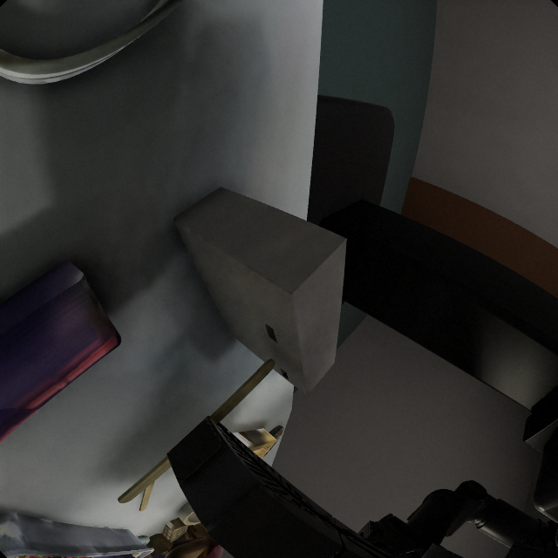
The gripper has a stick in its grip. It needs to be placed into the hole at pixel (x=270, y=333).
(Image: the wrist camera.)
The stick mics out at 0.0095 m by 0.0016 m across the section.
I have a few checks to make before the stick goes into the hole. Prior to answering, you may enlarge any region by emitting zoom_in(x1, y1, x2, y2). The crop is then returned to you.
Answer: zoom_in(190, 310, 330, 450)
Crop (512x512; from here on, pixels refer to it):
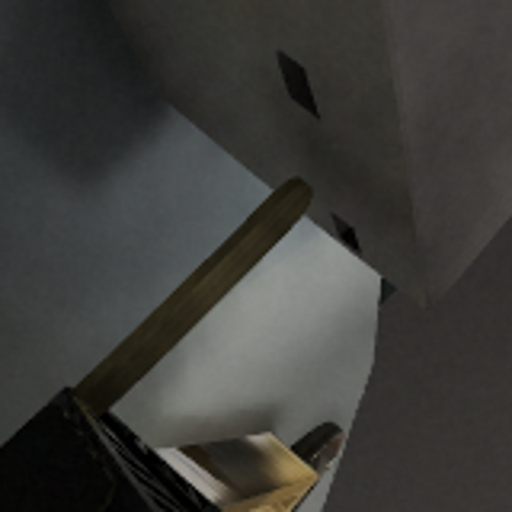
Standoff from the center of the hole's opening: 4 mm
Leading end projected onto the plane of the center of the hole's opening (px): (329, 161)
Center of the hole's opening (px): (296, 83)

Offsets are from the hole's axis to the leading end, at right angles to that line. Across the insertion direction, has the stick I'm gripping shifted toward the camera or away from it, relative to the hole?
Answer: It has shifted away from the camera.

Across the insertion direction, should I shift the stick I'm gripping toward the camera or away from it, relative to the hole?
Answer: I should shift it toward the camera.
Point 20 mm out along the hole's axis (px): (176, 204)
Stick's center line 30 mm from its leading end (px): (147, 345)

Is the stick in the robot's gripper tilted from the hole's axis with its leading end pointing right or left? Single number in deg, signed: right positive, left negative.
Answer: 0
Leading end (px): (307, 185)
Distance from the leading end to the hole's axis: 20 mm
